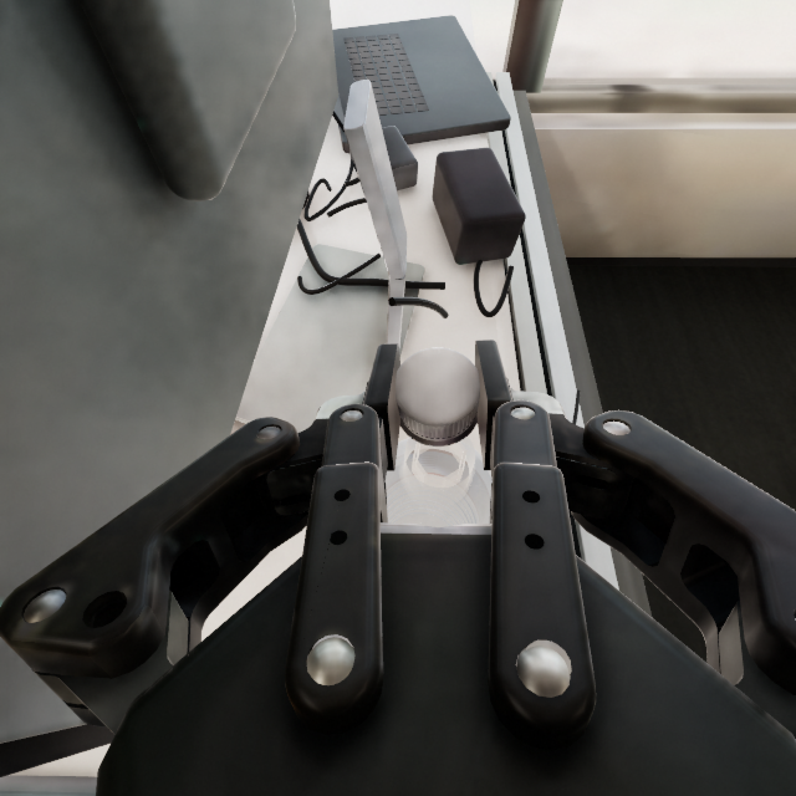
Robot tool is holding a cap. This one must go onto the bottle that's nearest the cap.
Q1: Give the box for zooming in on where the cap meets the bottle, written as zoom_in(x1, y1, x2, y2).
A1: zoom_in(370, 330, 570, 530)
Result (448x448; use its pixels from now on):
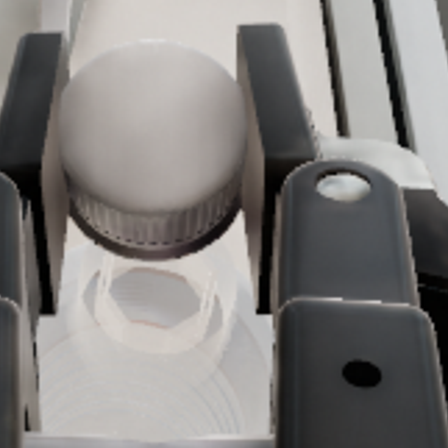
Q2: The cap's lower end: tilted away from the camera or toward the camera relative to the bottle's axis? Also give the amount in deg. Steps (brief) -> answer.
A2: If it were straight, the cap would be seen about 30° from end-on
It's seen about 24° from end-on
Its top leans 30 - 24 = 6° toward the camera, so its lower end points away from the camera
Answer: away, 6°
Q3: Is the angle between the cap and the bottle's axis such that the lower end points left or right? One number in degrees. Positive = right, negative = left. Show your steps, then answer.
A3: Lower end at x=152, y=172
10 mm back along its center line: x=151, y=142
If it were straight, that would be at x=158, y=135
The difference has a component of 5.0 px left
At about 7.44 px/mm, that's 5.0 / 7.44 = 0.7 mm
Its top leans asin(0.7 / 10) = 4° that way, so its lower end points right
Answer: 4
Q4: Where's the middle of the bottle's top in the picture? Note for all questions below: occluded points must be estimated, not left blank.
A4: x=157, y=279
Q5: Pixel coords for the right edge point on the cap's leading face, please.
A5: x=249, y=185
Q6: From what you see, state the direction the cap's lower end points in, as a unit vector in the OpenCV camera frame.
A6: [0.09, 0.42, 0.90]
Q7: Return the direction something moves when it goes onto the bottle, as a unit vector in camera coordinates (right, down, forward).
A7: [0.00, 0.51, 0.86]
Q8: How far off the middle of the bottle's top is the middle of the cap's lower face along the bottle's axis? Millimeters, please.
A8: 36.6 mm
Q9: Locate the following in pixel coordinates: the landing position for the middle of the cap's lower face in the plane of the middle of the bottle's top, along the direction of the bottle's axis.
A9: x=137, y=276
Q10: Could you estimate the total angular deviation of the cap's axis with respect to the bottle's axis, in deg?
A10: 8°
